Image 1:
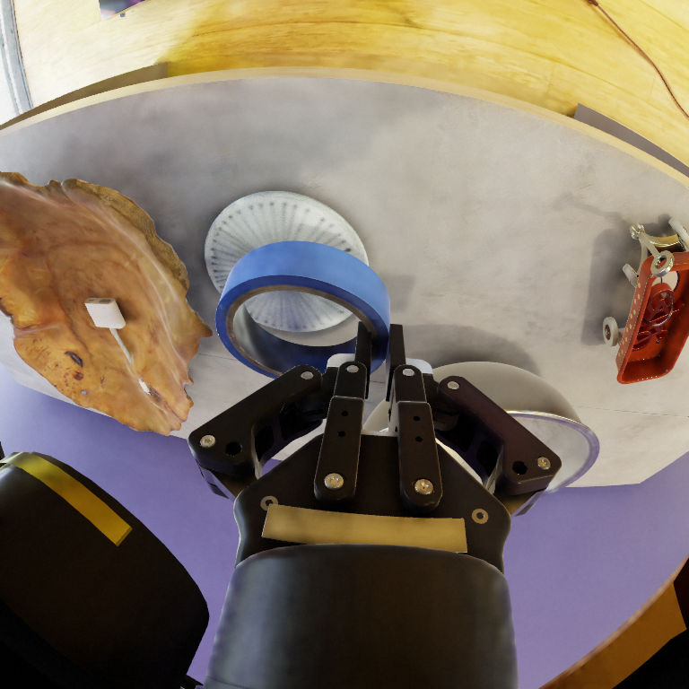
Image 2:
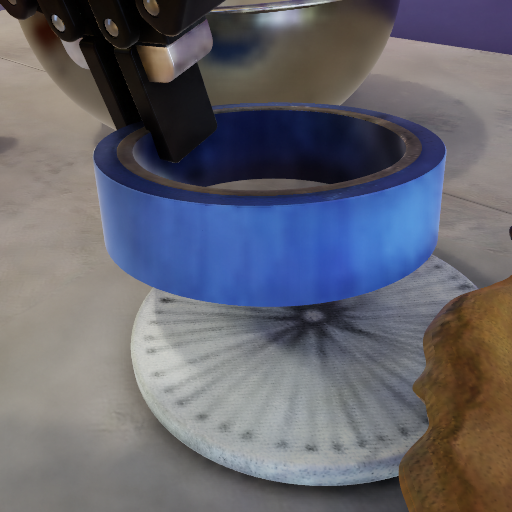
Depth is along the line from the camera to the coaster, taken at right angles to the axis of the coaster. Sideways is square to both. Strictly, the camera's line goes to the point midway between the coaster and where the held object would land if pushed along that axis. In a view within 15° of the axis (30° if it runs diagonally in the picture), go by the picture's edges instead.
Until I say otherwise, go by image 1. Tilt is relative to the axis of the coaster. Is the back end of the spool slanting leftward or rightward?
It slants rightward.
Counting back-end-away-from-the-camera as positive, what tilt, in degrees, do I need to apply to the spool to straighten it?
-4 degrees
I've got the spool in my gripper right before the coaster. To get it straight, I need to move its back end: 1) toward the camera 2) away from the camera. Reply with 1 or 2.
1
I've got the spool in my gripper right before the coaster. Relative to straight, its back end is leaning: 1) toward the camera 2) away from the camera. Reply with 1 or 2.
2
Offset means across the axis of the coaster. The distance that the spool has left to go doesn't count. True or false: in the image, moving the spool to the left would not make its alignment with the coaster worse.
True
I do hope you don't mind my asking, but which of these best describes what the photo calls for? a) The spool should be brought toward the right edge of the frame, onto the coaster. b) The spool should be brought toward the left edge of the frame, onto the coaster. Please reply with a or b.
b
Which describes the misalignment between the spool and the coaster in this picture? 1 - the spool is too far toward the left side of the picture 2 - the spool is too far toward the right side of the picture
2
